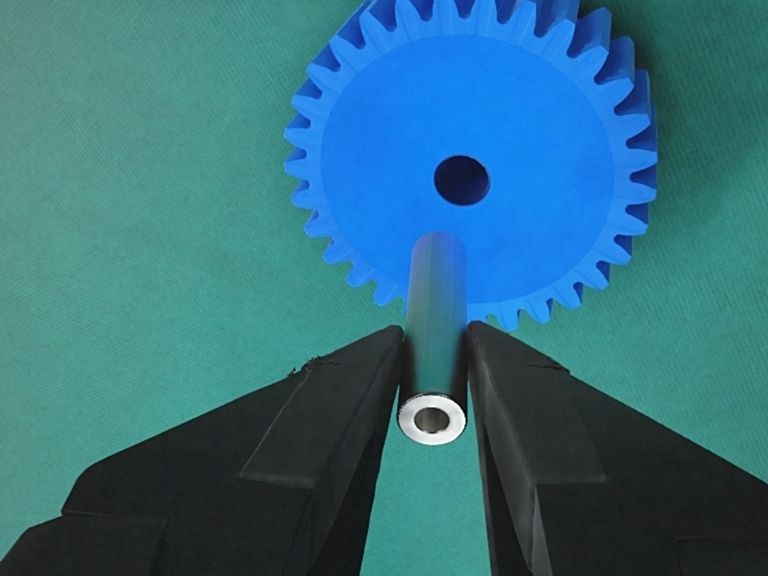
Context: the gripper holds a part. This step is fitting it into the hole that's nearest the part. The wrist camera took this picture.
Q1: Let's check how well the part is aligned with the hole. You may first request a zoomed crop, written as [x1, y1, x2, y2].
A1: [240, 40, 600, 400]
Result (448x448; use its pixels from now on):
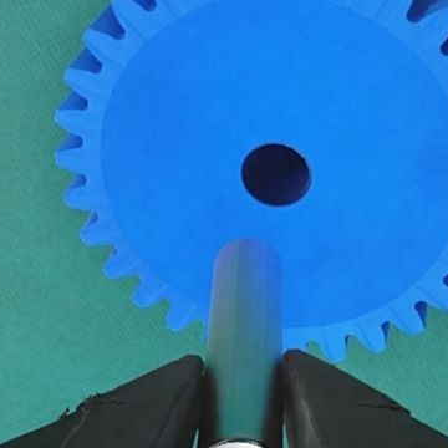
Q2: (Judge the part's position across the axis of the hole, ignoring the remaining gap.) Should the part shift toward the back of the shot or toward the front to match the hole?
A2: Toward the back
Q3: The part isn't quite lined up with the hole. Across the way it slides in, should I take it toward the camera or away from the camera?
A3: away
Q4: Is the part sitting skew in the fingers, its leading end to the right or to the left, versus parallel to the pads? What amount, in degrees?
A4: 0°
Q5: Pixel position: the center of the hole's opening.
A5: (276, 175)
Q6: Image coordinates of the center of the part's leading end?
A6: (248, 266)
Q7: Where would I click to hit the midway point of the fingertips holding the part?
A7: (242, 385)
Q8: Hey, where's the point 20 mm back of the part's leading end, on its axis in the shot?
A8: (245, 331)
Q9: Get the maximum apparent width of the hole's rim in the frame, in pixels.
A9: 66 px
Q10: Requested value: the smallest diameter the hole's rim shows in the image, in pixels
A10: 59 px
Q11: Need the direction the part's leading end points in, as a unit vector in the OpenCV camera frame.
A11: [0.08, -0.56, 0.82]
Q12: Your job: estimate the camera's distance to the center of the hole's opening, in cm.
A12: 23.0 cm
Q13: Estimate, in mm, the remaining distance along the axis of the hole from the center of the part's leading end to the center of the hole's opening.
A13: 41.9 mm
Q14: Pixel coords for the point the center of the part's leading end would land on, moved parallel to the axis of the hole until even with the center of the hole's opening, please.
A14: (284, 162)
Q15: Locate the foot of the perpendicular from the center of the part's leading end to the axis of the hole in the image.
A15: (238, 280)
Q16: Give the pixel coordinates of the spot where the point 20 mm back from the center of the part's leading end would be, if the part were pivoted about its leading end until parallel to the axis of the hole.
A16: (226, 329)
